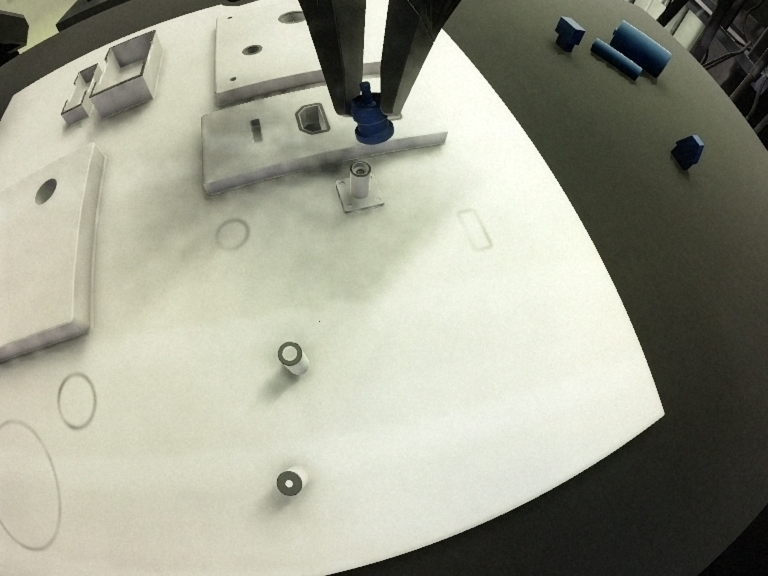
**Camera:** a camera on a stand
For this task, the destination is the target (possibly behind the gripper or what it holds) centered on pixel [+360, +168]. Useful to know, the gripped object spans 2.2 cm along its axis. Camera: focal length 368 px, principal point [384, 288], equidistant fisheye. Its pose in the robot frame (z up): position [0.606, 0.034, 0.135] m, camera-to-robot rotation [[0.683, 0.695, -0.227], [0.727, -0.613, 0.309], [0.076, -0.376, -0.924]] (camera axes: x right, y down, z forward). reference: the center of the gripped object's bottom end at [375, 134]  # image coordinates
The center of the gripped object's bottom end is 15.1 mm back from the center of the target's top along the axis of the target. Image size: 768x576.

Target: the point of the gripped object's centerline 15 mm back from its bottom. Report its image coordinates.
[367, 100]
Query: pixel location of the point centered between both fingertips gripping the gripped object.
[372, 115]
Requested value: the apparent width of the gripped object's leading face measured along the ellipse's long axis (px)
39
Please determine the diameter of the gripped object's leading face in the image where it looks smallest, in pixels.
21
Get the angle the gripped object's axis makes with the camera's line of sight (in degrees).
57
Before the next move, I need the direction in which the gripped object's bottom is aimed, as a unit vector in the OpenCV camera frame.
[0.15, 0.53, 0.83]
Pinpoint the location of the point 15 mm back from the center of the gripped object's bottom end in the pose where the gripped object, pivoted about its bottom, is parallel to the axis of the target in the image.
[377, 103]
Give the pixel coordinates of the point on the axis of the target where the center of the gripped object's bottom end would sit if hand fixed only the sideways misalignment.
[361, 141]
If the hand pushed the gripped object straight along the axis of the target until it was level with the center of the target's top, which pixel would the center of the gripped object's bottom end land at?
[373, 160]
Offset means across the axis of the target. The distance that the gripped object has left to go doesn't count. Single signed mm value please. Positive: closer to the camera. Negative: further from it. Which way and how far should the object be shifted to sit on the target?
4.4
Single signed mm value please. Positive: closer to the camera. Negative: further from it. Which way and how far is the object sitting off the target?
-4.4
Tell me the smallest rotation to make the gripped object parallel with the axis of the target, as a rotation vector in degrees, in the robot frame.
[-3, 16, 0]
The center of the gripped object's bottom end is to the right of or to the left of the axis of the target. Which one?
right
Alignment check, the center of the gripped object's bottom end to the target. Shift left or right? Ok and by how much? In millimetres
4.8 mm left
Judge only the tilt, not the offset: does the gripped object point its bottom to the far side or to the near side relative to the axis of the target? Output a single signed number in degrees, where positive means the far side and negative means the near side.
-10
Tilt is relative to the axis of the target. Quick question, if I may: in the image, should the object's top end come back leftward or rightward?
It should come back 13° rightward.
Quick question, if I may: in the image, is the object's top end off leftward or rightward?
It is off 13° leftward.
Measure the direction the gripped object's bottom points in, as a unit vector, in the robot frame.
[0.28, 0.04, -0.96]
